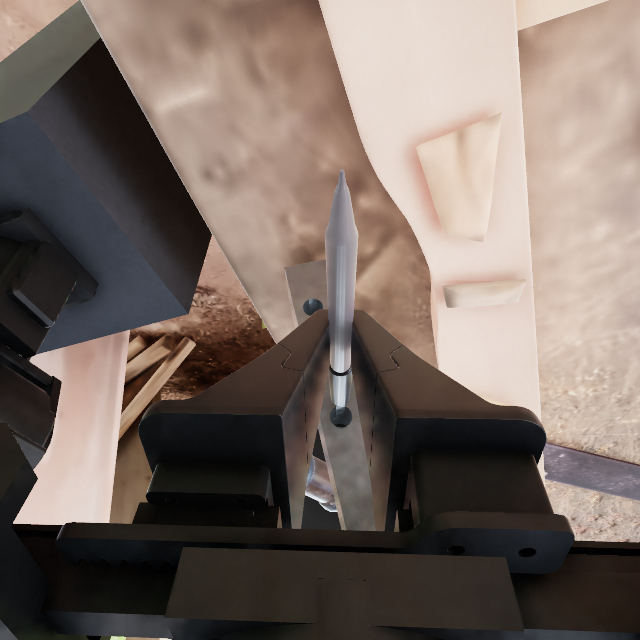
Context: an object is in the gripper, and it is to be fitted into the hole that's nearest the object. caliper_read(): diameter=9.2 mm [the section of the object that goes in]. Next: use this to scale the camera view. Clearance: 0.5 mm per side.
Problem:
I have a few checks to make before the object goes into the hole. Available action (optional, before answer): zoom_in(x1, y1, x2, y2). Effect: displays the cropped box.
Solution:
zoom_in(280, 370, 380, 470)
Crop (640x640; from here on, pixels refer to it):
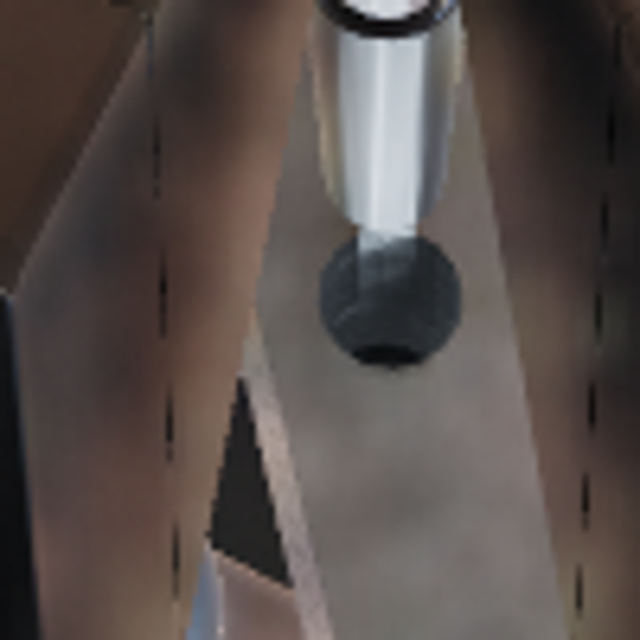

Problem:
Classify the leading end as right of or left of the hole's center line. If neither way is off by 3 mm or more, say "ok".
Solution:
ok

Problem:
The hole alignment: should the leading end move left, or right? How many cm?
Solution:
right, 0.08 cm

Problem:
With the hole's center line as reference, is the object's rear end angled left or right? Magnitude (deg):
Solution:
left, 1°

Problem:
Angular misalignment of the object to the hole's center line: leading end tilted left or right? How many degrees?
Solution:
right, 1°

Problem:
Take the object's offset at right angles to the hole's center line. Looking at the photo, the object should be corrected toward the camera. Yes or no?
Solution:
Yes

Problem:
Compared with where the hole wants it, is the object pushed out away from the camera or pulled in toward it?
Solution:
Pushed out

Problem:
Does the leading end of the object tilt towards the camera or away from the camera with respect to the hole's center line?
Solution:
away

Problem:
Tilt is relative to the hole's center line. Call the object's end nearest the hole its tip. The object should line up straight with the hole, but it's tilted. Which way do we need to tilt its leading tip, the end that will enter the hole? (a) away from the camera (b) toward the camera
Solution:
b
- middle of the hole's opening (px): (390, 297)
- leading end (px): (385, 180)
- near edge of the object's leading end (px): (382, 238)
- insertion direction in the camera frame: [0.02, 0.48, 0.87]
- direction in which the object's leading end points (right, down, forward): [0.03, 0.44, 0.90]
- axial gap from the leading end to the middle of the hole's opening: 0.83 cm
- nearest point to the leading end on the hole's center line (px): (392, 259)
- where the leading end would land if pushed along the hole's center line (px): (383, 220)
